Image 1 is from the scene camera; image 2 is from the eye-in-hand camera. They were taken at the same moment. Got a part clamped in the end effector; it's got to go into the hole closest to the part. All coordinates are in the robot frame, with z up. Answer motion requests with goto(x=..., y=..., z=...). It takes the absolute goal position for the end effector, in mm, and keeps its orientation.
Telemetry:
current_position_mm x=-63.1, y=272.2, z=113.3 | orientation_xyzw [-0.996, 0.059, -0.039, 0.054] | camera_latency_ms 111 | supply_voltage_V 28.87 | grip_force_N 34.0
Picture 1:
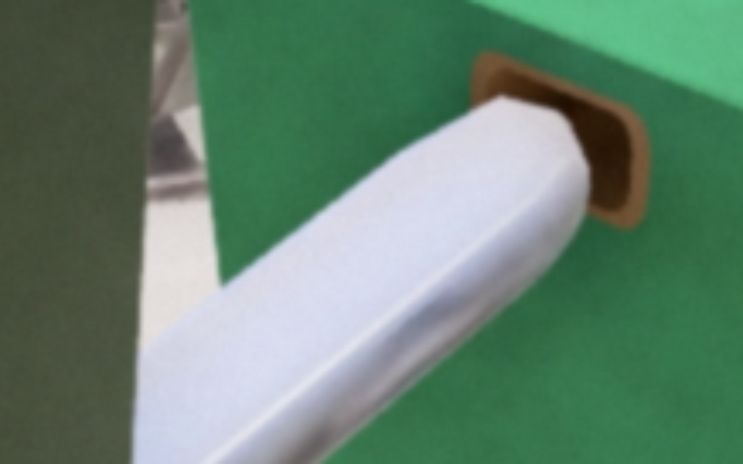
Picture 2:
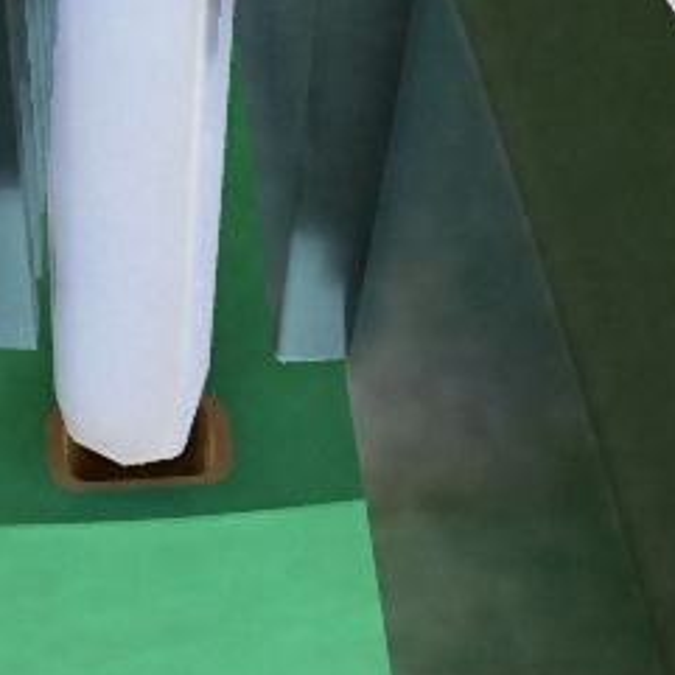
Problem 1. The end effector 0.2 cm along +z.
goto(x=-63.1, y=272.2, z=115.3)
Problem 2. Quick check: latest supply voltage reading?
28.87 V
